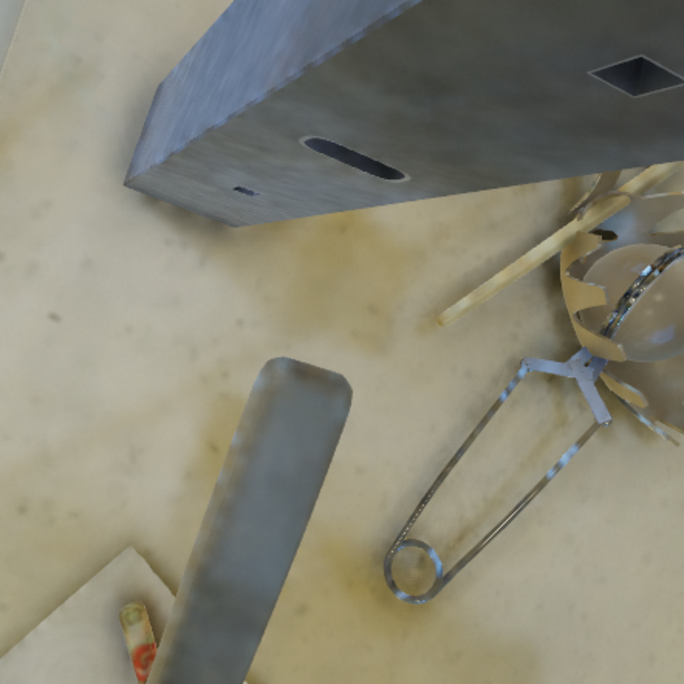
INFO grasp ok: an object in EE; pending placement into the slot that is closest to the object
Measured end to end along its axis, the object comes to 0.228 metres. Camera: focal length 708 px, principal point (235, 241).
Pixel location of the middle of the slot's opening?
(354, 159)

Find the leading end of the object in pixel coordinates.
(314, 366)

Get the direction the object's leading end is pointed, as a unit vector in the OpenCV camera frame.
[0.35, -0.94, -0.04]

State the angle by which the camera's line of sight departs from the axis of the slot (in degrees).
73.4 degrees

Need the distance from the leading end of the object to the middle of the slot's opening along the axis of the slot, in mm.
32.3 mm

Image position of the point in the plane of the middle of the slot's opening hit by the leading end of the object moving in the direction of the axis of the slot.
(378, 154)

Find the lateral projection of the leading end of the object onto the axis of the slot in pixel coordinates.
(293, 359)

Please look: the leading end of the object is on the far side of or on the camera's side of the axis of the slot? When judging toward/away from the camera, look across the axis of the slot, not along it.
camera's side

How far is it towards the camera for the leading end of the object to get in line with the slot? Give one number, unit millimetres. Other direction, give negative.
-6.0

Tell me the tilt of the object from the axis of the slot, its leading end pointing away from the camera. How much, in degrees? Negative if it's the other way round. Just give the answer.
-9.2

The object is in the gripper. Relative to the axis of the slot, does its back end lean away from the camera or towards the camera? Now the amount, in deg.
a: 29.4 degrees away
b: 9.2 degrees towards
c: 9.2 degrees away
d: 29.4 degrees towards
c
